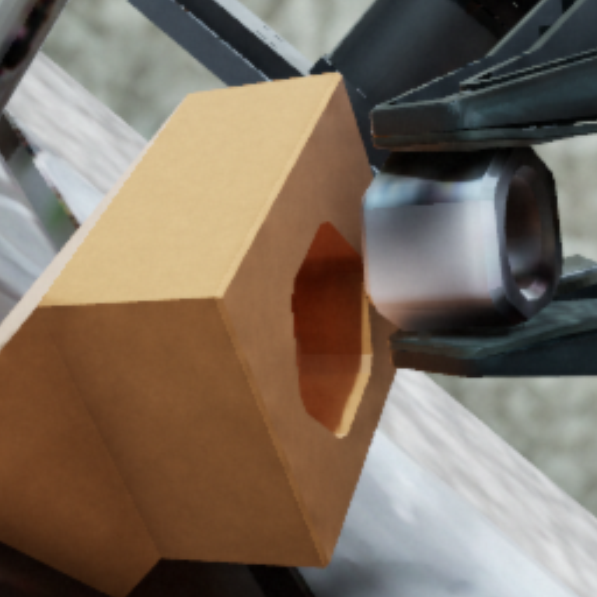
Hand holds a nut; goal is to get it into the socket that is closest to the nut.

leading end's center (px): (399, 240)
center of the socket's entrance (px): (334, 329)
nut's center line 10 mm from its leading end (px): (481, 235)
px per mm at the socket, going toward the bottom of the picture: 8.7
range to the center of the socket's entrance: 14.6 cm
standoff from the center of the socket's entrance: 7 mm
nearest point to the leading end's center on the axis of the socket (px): (394, 326)
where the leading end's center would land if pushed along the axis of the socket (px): (341, 244)
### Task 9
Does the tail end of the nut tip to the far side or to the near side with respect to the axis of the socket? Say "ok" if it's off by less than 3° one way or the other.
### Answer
near side
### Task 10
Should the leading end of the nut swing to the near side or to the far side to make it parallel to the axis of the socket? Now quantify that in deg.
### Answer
7.2° to the near side
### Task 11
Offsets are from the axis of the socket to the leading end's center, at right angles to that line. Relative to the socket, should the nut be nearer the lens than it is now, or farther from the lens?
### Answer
Nearer
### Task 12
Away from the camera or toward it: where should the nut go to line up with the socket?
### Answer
Toward it
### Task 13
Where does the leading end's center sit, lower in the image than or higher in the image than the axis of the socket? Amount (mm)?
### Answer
10 mm higher
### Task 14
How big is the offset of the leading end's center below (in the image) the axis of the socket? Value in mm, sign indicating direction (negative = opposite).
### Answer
-10
